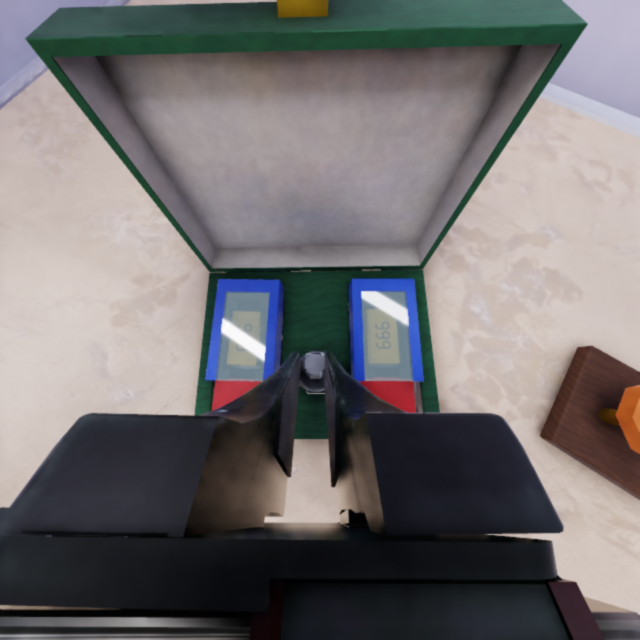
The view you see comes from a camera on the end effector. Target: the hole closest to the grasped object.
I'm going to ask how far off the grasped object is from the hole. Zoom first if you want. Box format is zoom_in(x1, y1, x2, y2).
zoom_in(260, 330, 360, 430)
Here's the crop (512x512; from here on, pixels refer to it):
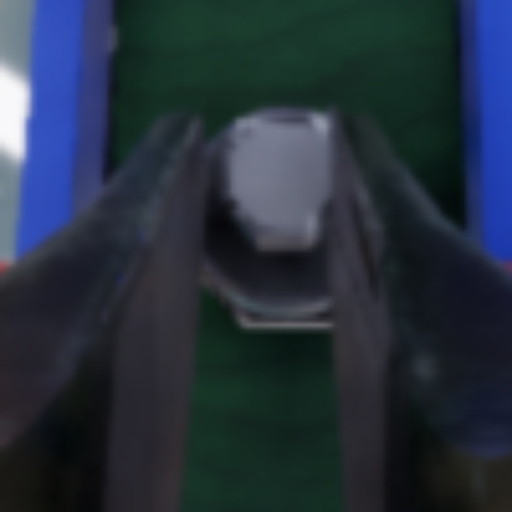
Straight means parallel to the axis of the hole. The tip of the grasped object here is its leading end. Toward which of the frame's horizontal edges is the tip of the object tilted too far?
Toward the bottom edge
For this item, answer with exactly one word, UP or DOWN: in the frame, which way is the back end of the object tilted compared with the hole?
UP
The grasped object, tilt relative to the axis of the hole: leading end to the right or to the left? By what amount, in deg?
0 degrees
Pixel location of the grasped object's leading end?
[288, 221]
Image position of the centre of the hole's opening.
[287, 221]
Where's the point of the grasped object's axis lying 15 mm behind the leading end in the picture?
[285, 197]
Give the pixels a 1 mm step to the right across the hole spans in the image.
7.1
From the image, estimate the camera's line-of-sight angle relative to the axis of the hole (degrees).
2 degrees
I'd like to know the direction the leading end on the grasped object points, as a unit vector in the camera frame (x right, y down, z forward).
[0.01, 0.41, 0.91]
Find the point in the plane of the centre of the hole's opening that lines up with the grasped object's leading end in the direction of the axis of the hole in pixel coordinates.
[289, 221]
